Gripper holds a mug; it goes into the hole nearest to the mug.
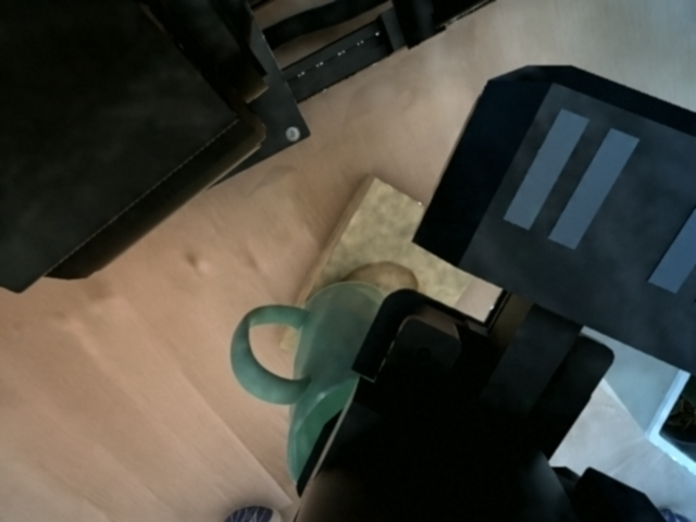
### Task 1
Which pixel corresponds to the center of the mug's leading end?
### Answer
[347, 325]
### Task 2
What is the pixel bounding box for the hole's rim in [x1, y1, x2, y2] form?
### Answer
[327, 261, 426, 350]
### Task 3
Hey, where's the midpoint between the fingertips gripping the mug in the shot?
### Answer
[420, 347]
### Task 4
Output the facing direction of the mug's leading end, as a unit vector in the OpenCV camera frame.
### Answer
[-0.16, -0.36, 0.92]
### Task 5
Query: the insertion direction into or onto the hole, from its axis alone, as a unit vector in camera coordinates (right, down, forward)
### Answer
[-0.15, -0.35, 0.92]
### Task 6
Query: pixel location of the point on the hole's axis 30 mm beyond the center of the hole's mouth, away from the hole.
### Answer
[388, 330]
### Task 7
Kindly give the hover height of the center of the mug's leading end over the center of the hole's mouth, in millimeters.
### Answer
9.7
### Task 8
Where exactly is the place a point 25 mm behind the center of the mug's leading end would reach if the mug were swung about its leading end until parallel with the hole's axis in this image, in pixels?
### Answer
[353, 346]
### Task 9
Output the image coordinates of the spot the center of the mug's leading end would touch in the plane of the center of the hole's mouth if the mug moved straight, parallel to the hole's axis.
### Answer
[345, 318]
